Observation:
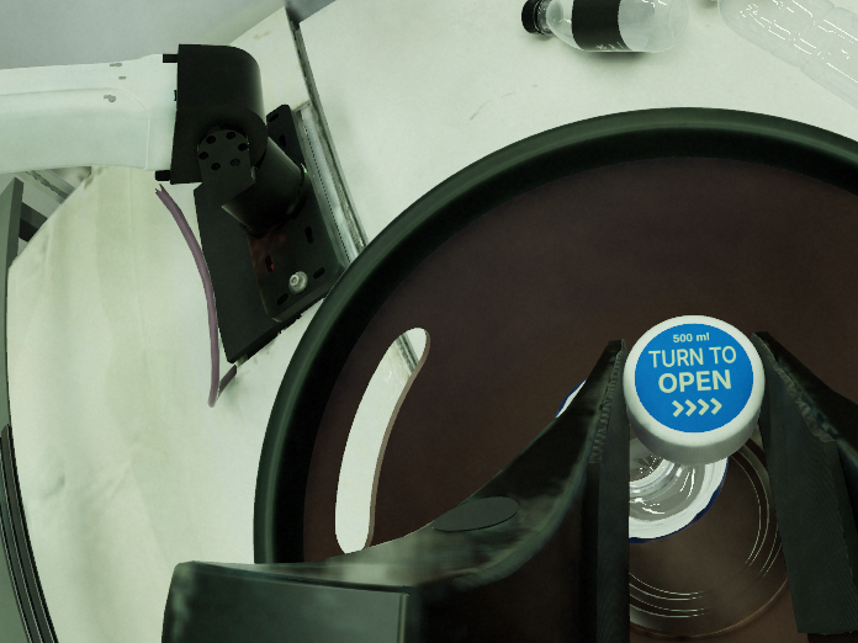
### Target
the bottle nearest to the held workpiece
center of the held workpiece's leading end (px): (693, 400)
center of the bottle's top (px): (625, 439)
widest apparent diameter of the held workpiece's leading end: 134 px
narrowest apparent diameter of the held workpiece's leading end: 125 px
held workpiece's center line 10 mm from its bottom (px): (693, 384)
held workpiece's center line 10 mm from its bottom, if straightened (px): (694, 393)
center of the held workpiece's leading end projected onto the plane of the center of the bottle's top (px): (691, 410)
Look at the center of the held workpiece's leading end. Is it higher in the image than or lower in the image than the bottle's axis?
higher
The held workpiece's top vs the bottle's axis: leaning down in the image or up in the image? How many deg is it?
11 degrees up
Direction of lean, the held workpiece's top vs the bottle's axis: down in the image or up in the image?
up
